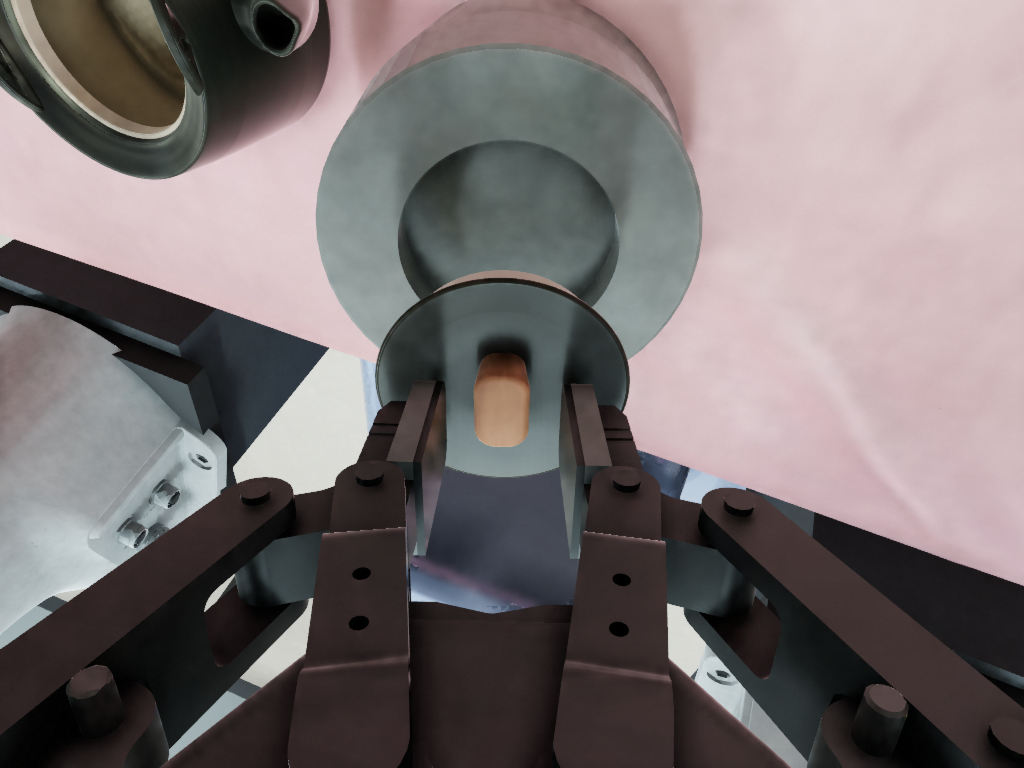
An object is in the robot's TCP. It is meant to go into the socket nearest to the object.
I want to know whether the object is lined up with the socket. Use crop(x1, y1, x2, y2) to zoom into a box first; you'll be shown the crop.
crop(220, 70, 740, 590)
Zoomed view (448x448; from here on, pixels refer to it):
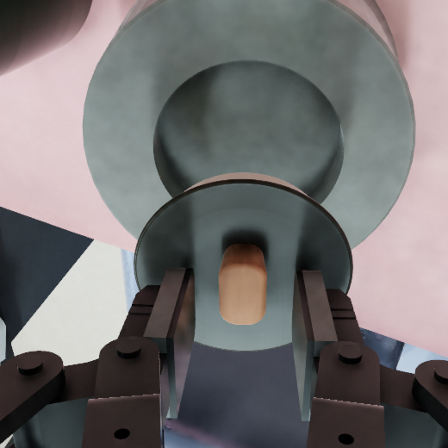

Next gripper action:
Move the object 12.5 mm toward the camera. Then slide it straight in.

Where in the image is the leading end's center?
(244, 246)

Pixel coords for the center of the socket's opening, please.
(248, 155)

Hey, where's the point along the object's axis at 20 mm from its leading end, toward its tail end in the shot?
(242, 291)

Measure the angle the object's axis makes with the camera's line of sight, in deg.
37°

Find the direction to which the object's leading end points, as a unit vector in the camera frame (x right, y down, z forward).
[0.01, -0.63, 0.78]

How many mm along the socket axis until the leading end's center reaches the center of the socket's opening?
32.4 mm

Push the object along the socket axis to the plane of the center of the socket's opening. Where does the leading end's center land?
(247, 188)
